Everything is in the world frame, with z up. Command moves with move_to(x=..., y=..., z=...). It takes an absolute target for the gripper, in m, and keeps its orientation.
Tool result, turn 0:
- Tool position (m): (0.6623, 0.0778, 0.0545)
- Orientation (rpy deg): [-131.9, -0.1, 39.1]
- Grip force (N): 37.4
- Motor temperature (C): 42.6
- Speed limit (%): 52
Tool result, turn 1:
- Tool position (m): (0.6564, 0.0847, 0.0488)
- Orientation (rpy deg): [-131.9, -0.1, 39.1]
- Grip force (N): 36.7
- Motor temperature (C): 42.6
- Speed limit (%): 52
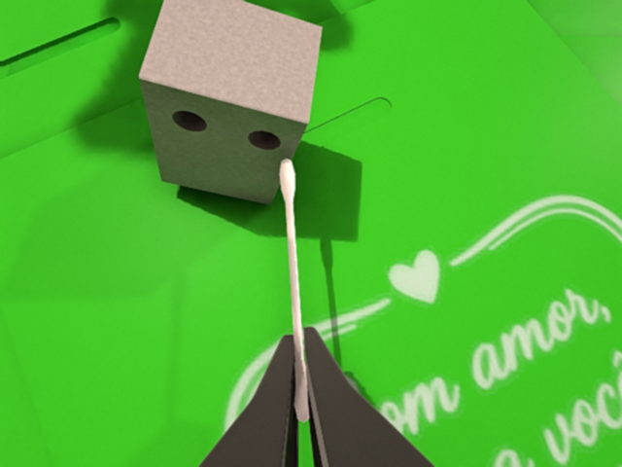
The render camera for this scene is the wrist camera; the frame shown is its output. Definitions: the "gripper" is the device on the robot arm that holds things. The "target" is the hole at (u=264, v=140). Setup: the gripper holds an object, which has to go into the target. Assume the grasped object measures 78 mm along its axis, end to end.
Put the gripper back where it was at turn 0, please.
move_to(x=0.6623, y=0.0778, z=0.0545)
